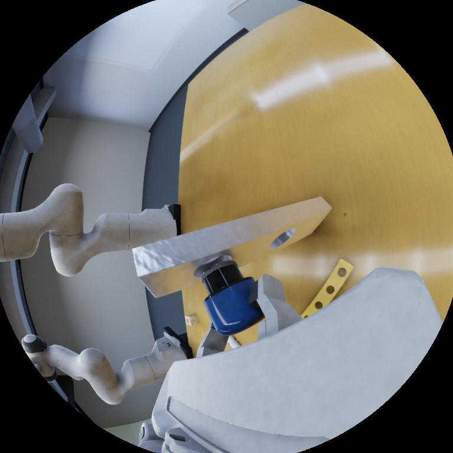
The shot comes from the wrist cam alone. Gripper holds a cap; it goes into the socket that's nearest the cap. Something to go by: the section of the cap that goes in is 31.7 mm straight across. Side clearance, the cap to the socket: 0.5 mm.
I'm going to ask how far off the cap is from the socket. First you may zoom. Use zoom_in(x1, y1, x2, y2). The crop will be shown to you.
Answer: zoom_in(160, 230, 280, 350)
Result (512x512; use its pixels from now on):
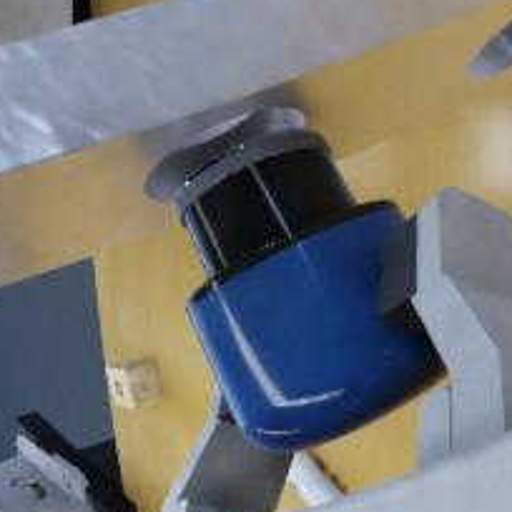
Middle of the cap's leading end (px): (247, 169)
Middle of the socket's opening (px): (226, 158)
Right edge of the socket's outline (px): (304, 119)
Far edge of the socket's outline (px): (238, 182)
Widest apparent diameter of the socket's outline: 176 px
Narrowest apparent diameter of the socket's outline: 61 px
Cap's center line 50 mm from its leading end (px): (372, 407)
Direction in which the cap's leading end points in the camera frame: [-0.44, -0.73, 0.52]
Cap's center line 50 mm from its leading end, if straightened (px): (374, 405)
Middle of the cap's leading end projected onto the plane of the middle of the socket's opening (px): (242, 159)
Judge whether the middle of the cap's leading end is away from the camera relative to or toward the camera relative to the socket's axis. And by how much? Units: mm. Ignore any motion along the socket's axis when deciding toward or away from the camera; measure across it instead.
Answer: Away, 4.8 mm
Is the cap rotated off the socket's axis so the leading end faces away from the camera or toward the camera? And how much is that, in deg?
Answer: Away, 1°
